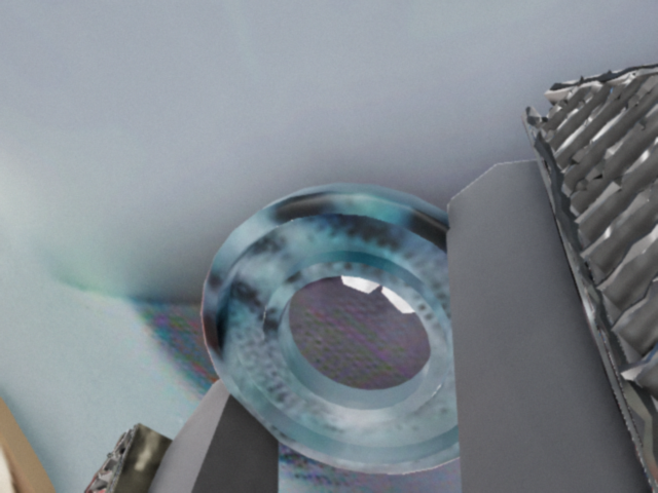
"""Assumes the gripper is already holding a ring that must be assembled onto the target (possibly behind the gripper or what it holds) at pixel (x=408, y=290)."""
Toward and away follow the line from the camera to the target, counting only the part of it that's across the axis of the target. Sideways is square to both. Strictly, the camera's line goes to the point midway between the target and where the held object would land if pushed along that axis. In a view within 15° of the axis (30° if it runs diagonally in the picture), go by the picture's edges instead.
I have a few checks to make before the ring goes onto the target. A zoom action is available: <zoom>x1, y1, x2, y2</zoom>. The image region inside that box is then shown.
<zoom>170, 83, 580, 493</zoom>
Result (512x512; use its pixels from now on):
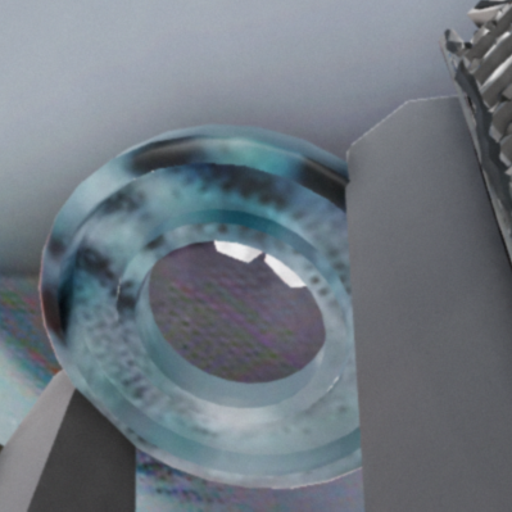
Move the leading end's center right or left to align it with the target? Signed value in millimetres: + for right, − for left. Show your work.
Leading end at (236,306), target at (298,259)
Gap along the axis ≈ 12.1 mm
Pushed straight on, it lands at (262,262)
Its miss has a component of 30.7 px left
Scale that way ≈ 7.43 px/mm
Offset = 30.7 / 7.43 = 4.1 mm
So: 4.1
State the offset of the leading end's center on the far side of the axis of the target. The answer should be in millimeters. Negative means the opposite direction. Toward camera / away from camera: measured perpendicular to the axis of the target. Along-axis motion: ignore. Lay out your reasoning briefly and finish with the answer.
Leading end at (236,306), target at (298,259)
Gap along the axis ≈ 12.1 mm
Pushed straight on, it lands at (262,262)
Its miss has a component of 20.2 px farther from the camera
Scale that way ≈ 6.36 px/mm
Offset = 20.2 / 6.36 = 3.2 mm
So: 3.2
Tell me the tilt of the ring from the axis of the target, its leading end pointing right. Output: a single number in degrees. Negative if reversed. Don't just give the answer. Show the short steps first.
Leading end at (236,306)
10 mm back along its center line: (216,353)
If it were straight, that would be at (210,351)
The difference has a component of 6.0 px right
At about 9.04 px/mm, that's 6.0 / 9.04 = 0.7 mm
Its rear end leans asin(0.7 / 10) = 4° that way, so its leading end points left
So: -4
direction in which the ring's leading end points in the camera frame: [0.27, -0.40, 0.87]
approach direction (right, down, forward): [0.33, -0.38, 0.86]
